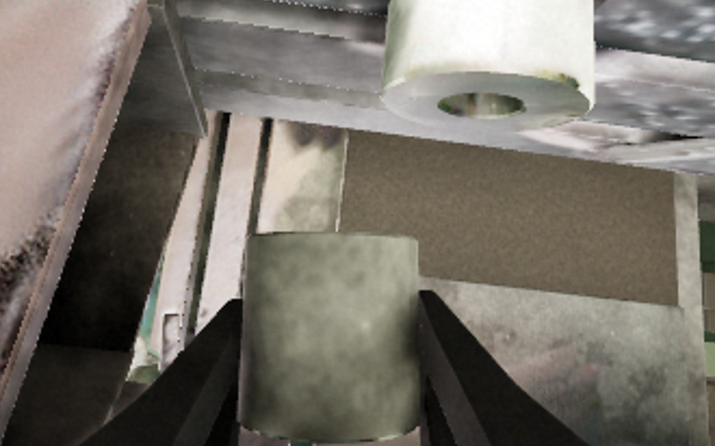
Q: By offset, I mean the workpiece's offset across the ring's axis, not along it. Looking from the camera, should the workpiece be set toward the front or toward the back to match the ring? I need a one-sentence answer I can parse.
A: It should be set toward the front.
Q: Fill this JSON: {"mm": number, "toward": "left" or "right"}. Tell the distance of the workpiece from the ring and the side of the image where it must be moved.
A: {"mm": 27, "toward": "right"}
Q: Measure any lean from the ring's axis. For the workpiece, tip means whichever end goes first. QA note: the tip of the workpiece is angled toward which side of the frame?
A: Left
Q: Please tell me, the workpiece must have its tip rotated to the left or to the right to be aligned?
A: To the right.
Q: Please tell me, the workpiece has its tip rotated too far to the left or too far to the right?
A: Too far to the left.
